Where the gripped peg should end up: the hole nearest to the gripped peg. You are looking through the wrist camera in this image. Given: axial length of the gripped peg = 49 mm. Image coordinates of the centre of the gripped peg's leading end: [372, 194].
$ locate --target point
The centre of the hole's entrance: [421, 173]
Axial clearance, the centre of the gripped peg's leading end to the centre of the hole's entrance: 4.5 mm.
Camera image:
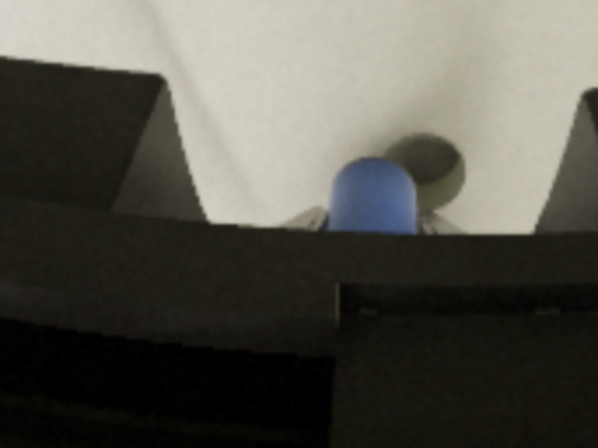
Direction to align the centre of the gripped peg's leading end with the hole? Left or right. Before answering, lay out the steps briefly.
Leading end at [372, 194], hole at [421, 173]
Gap along the axis ≈ 4.5 mm
Pushed straight in, it lands at [373, 185]
Its miss has a component of 48.2 px left
Scale that way ≈ 5.19 px/mm
Offset = 48.2 / 5.19 = 9.3 mm
So: right

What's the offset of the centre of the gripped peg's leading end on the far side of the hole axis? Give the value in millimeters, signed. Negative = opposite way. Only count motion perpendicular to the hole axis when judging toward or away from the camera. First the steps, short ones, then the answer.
Leading end at [372, 194], hole at [421, 173]
Gap along the axis ≈ 4.5 mm
Pushed straight in, it lands at [373, 185]
Its miss has a component of 11.6 px away from the camera
Scale that way ≈ 4.61 px/mm
Offset = 11.6 / 4.61 = 2.5 mm
So: 2.5

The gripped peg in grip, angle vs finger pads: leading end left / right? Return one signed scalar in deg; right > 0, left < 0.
0

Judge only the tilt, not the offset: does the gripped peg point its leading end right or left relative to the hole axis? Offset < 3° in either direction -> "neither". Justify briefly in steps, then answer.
Leading end at [372, 194]
10 mm back along its center line: [371, 215]
If it were straight, that would be at [371, 216]
The difference has a component of 0.5 px right
At about 5.6 px/mm, that's 0.5 / 5.6 = 0.1 mm
Its back end leans asin(0.1 / 10) = 1° that way, so its leading end points left
So: neither
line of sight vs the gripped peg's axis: 23°
